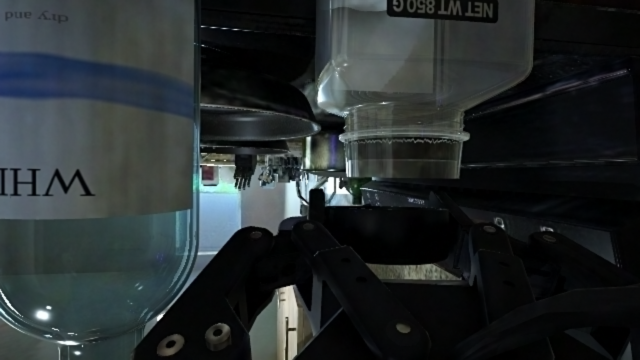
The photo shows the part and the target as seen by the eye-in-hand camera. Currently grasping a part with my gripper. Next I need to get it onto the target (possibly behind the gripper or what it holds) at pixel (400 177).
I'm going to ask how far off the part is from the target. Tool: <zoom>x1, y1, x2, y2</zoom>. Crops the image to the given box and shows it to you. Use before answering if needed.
<zoom>280, 80, 520, 320</zoom>
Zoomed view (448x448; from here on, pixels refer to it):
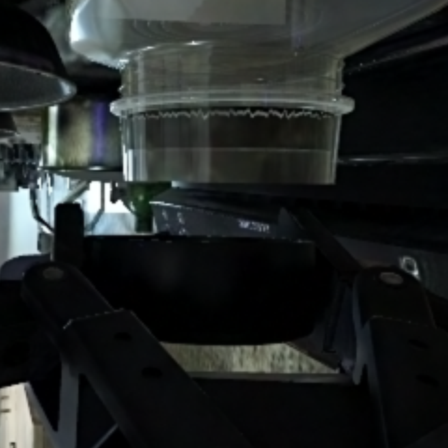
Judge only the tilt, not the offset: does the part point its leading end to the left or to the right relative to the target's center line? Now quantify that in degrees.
left, 0.8°
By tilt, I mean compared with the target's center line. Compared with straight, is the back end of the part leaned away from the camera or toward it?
Toward the camera
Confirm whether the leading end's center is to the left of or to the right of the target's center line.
left
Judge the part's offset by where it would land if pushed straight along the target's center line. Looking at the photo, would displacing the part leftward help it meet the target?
No
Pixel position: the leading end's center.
(193, 238)
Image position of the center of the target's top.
(224, 181)
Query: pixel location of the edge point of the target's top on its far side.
(222, 180)
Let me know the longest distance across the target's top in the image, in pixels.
211 px
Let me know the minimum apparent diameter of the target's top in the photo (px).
2 px
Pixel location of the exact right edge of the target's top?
(333, 183)
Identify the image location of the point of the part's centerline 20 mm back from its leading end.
(192, 321)
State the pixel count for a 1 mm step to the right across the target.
4.3
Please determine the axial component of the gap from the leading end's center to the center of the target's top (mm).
13.8 mm
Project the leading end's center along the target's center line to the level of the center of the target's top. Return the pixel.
(194, 181)
